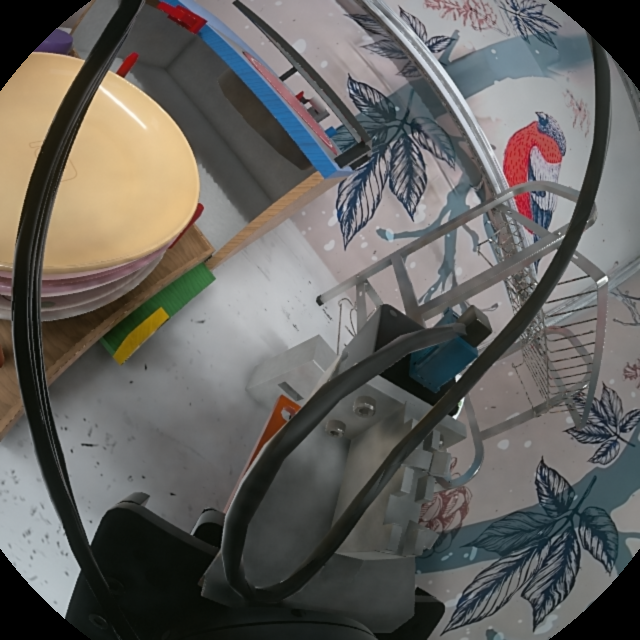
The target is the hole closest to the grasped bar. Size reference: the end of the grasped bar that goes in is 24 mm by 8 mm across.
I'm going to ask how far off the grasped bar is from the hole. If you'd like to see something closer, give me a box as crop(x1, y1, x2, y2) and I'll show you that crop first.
crop(240, 370, 340, 470)
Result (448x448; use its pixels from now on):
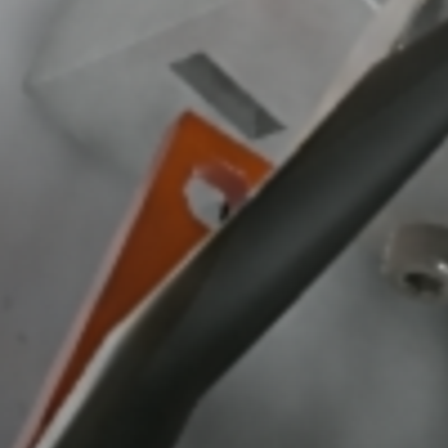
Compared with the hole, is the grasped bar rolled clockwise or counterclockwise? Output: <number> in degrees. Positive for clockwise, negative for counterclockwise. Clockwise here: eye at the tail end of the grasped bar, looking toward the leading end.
-18
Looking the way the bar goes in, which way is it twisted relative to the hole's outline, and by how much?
Counterclockwise, 18°
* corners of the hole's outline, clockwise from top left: (166, 65), (202, 50), (287, 129), (251, 141)
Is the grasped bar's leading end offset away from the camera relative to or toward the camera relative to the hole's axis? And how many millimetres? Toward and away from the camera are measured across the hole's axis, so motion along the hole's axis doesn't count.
away, 0.5 mm
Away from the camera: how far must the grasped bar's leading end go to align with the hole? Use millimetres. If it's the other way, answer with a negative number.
-0.5
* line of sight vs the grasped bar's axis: 53°
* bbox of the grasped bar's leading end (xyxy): [168, 106, 295, 193]
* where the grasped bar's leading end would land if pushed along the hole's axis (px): (243, 104)
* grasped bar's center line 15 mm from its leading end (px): (205, 213)
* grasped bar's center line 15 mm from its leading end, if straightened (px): (214, 217)
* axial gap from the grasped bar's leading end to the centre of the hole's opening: 11.6 mm
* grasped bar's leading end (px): (231, 151)
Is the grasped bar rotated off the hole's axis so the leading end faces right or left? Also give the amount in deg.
right, 7°
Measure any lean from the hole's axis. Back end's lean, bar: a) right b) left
b
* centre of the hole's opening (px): (227, 98)
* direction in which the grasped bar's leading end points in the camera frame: [0.24, -0.51, 0.83]
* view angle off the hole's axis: 52°
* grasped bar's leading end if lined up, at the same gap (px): (214, 145)
